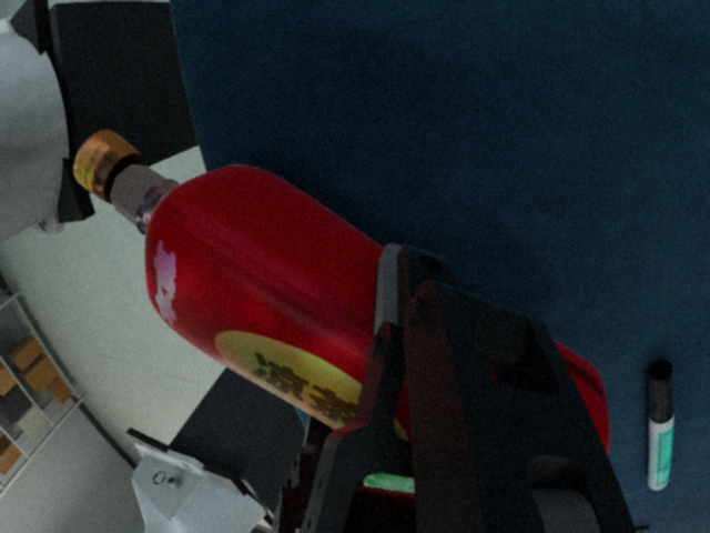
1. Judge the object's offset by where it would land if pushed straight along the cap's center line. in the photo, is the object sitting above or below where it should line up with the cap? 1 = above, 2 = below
2

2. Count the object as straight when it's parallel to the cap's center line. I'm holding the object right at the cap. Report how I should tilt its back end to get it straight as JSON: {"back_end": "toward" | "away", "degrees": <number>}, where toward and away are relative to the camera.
{"back_end": "away", "degrees": 10}

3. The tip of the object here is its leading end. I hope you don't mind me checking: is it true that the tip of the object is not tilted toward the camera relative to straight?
Yes
